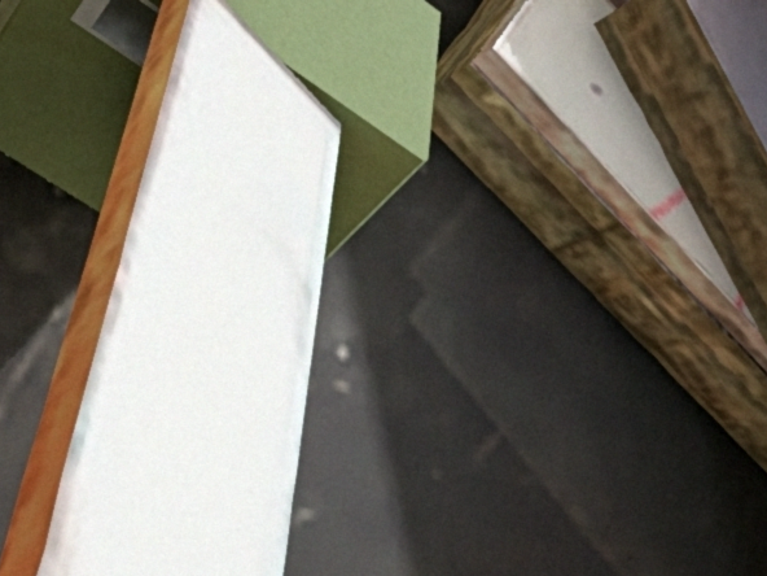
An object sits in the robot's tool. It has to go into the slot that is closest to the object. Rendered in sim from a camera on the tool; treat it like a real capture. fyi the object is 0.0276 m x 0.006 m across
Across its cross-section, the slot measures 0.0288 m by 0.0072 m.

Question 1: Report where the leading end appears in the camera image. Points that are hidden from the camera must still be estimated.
[254, 63]

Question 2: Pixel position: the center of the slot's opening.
[199, 71]

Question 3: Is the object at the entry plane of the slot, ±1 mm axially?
yes

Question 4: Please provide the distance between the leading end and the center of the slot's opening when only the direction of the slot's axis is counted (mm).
0.6

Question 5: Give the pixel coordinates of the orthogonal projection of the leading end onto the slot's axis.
[198, 74]

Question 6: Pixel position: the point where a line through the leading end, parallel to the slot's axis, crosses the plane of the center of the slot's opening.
[255, 60]

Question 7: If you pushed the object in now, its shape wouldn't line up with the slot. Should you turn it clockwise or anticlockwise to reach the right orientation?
Turn it anticlockwise.

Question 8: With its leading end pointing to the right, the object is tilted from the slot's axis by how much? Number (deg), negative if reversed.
-1

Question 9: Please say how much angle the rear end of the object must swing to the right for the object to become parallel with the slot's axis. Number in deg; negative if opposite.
-1

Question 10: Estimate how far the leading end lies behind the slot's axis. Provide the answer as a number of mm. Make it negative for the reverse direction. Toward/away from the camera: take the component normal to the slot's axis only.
-3.7

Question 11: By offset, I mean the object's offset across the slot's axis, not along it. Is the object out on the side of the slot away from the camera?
No

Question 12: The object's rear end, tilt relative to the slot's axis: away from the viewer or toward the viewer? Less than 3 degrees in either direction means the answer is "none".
none

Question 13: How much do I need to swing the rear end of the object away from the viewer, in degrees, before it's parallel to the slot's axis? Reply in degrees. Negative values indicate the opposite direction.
-1

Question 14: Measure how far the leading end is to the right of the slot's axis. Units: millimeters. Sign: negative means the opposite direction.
6.5

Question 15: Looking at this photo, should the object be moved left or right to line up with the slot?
It should be moved left.
